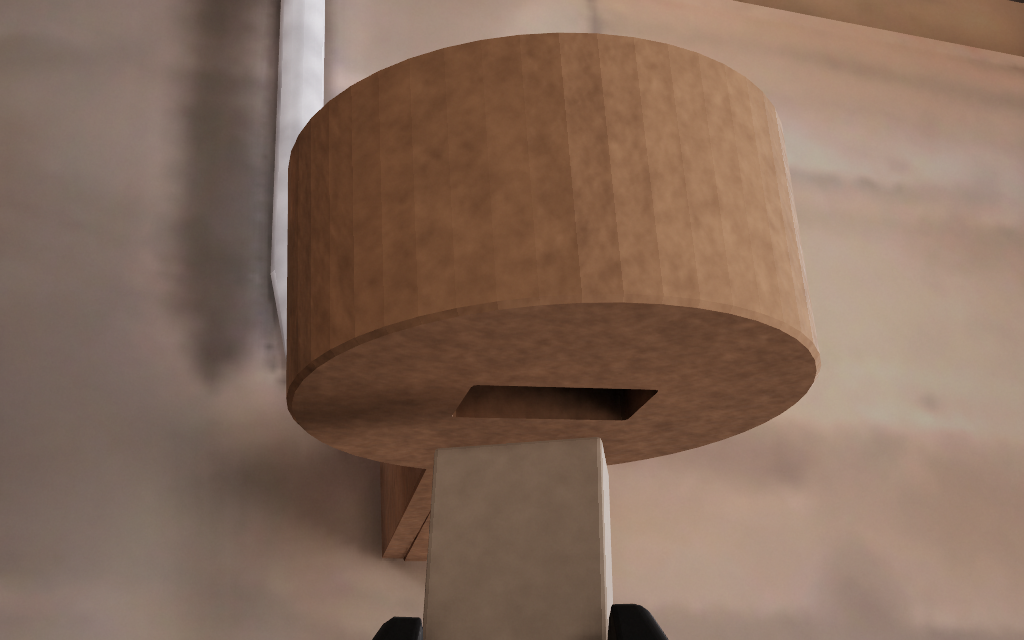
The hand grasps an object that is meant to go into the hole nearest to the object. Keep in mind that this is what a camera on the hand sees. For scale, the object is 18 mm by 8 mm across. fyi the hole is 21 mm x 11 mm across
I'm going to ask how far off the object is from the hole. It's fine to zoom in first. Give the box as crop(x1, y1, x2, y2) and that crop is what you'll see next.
crop(310, 110, 840, 640)
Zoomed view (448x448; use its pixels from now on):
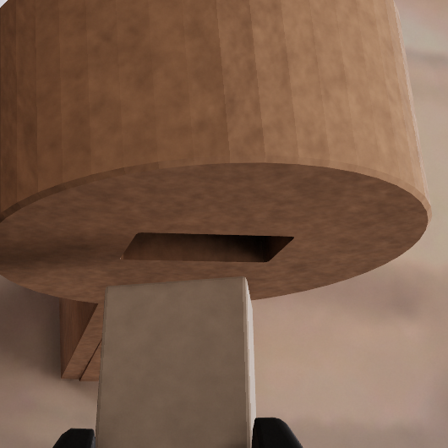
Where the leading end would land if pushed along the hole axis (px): (176, 249)
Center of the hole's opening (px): (206, 248)
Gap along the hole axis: 6.4 mm
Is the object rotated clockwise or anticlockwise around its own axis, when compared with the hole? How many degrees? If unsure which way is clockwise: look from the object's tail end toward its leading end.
Anticlockwise, 23°
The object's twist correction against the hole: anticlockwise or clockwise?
The twist correction is clockwise.
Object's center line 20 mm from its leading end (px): (177, 443)
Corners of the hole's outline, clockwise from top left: (137, 232), (295, 236), (267, 262), (119, 259)
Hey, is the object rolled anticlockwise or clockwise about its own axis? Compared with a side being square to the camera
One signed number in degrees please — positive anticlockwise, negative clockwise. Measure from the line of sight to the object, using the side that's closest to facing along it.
+9
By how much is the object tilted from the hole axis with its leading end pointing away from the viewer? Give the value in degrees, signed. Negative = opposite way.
+17
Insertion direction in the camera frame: [-0.06, -0.93, 0.38]
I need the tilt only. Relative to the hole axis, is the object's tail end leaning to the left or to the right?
Left
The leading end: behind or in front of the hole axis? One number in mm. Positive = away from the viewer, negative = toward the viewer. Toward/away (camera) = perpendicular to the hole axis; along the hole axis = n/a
-0.5
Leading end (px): (179, 296)
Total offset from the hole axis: 3.9 mm
